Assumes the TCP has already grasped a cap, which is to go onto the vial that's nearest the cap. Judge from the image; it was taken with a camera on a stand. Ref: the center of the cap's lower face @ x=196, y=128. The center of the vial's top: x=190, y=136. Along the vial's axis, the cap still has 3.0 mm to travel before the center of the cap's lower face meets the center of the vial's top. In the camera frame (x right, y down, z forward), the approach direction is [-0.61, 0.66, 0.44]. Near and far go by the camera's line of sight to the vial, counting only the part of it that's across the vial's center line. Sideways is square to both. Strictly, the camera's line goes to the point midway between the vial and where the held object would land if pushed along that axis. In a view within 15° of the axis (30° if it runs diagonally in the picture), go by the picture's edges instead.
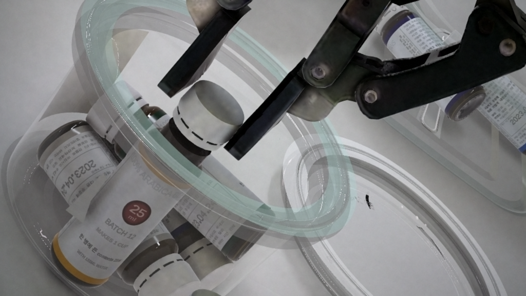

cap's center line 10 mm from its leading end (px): x=214, y=109

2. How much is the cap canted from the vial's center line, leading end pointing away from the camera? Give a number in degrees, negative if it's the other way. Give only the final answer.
0
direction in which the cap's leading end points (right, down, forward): [-0.60, 0.66, 0.45]
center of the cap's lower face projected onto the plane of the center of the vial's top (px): x=191, y=134
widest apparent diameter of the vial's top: 52 px
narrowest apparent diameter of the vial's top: 24 px

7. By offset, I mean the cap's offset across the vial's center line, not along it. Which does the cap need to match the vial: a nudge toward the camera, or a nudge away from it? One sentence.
It needs a nudge toward the camera.

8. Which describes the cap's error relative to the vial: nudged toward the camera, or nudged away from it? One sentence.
It's nudged away from the camera.
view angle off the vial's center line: 62 deg
